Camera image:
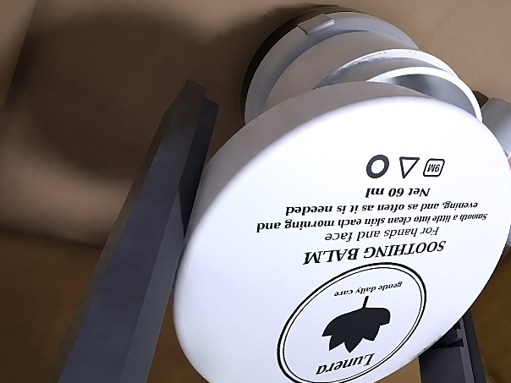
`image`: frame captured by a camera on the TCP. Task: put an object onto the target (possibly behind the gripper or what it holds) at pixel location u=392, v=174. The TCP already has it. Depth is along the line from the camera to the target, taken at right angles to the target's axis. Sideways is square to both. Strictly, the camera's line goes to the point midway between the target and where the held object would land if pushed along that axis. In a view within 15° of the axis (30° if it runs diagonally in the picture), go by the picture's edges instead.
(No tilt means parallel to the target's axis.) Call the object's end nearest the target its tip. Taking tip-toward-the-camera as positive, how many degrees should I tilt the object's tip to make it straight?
5 degrees
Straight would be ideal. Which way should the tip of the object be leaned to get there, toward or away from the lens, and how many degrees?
Toward the lens, 5°
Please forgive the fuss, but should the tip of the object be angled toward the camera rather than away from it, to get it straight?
Yes
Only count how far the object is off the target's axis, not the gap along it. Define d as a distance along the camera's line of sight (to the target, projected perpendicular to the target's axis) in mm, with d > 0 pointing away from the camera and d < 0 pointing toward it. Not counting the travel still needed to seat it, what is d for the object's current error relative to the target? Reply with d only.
-17.8
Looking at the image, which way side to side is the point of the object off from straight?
Left
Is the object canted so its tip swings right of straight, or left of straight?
Left
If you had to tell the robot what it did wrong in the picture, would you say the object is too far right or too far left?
I'd say it's too far left.
